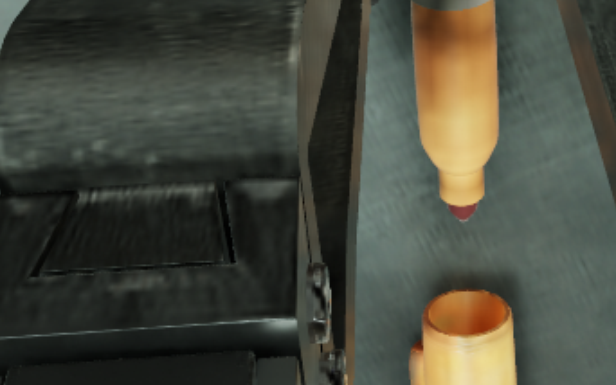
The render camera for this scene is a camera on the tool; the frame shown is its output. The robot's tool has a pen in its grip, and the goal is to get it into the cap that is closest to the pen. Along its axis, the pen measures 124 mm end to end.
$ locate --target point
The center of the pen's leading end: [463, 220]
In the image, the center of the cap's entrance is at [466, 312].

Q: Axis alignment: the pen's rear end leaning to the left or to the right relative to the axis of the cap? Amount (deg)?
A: 0.0°

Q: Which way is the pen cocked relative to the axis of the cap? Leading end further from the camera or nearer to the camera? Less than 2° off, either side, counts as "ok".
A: further

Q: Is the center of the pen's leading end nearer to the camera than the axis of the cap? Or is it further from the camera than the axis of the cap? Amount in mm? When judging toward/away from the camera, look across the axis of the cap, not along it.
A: nearer, 0.2 mm

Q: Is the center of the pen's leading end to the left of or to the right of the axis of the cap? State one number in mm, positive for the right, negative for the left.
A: 0.2

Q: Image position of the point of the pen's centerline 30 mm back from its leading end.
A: [454, 34]

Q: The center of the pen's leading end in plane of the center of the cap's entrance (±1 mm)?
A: no

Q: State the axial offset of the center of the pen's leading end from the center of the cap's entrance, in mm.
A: 14.5 mm

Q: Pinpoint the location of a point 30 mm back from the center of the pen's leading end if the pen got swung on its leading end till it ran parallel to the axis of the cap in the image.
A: [453, 19]

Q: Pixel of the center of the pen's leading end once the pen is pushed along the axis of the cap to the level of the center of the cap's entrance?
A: [467, 313]
